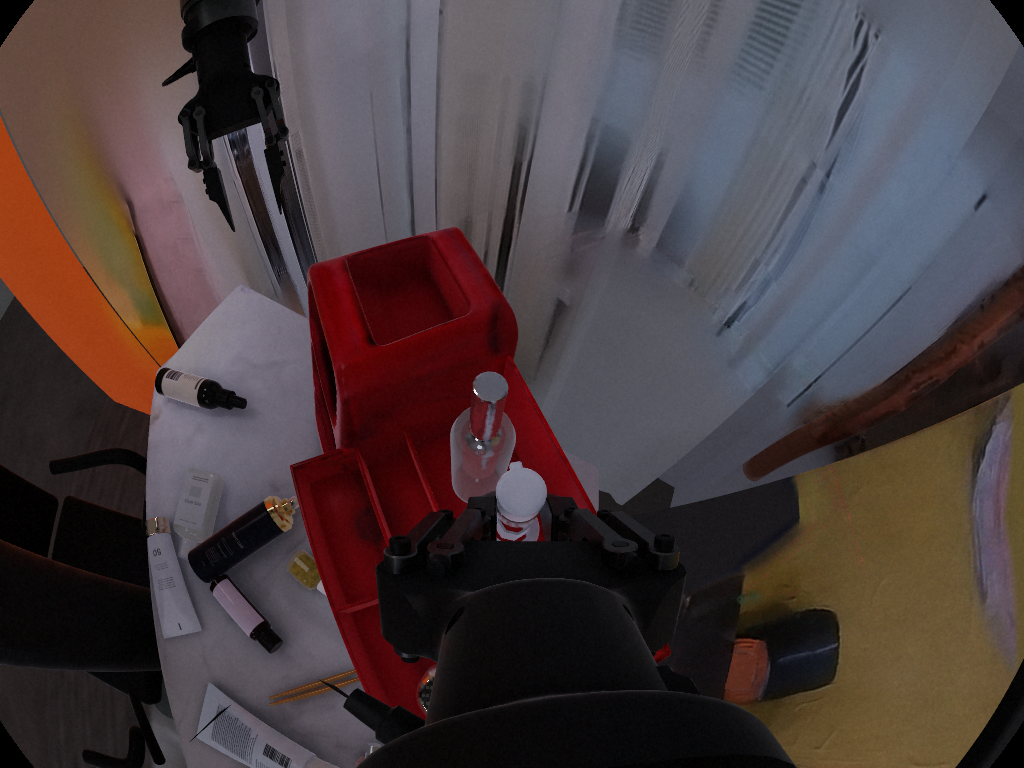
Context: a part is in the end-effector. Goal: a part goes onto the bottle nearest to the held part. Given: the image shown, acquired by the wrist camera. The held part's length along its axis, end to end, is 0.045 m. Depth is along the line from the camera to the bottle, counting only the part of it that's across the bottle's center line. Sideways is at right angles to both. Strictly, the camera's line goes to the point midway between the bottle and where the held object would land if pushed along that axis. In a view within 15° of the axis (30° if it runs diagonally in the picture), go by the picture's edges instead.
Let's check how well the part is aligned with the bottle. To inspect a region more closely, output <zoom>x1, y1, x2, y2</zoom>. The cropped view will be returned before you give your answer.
<zoom>460, 460, 570, 570</zoom>
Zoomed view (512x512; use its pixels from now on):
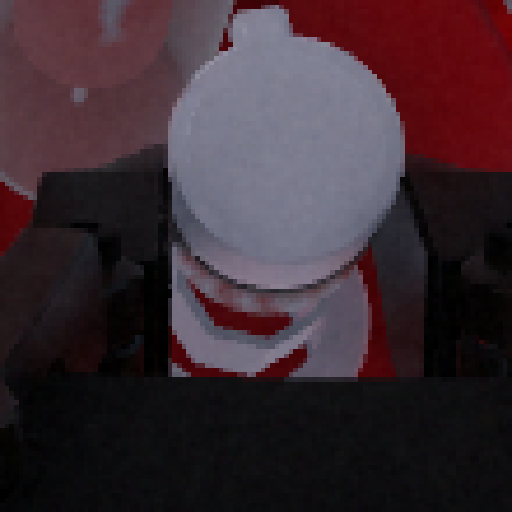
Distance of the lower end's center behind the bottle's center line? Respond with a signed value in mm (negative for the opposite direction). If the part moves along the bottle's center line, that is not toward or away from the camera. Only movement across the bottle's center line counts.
+5.2
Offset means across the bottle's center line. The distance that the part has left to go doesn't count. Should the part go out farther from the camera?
No
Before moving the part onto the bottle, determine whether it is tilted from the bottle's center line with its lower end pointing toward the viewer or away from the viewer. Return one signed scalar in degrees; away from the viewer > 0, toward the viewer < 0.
+7.7
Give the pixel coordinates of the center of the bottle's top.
(255, 271)
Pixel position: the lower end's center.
(266, 214)
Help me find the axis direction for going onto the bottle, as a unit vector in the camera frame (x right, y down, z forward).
[-0.12, 0.52, 0.85]
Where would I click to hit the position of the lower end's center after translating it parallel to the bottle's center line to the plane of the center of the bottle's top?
(259, 228)
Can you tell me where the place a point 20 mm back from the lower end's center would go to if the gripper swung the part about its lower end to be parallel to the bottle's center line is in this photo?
(289, 169)
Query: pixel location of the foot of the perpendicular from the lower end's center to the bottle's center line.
(262, 258)
